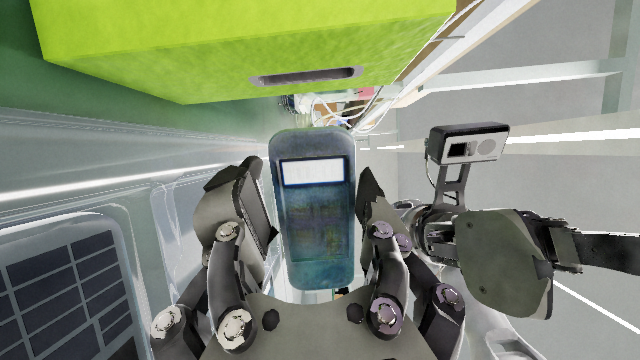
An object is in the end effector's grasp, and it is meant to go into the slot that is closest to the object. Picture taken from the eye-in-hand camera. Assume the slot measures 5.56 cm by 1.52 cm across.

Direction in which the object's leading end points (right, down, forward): [-0.06, -0.93, -0.37]
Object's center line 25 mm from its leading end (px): (313, 167)
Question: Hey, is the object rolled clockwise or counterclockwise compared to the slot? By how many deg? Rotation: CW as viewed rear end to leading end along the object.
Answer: 4° clockwise
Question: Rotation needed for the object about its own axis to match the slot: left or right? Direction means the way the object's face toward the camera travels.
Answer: Left
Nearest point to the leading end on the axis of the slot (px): (310, 128)
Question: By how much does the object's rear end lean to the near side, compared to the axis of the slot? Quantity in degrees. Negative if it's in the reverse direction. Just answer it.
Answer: -14
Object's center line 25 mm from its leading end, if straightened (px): (313, 169)
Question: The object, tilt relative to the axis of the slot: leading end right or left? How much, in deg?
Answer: 0°
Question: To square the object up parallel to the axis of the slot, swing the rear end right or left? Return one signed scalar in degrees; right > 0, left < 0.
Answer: 0
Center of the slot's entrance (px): (306, 77)
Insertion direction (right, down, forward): [-0.07, -0.99, -0.14]
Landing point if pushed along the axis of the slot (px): (306, 75)
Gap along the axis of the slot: 29.1 mm
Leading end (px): (310, 127)
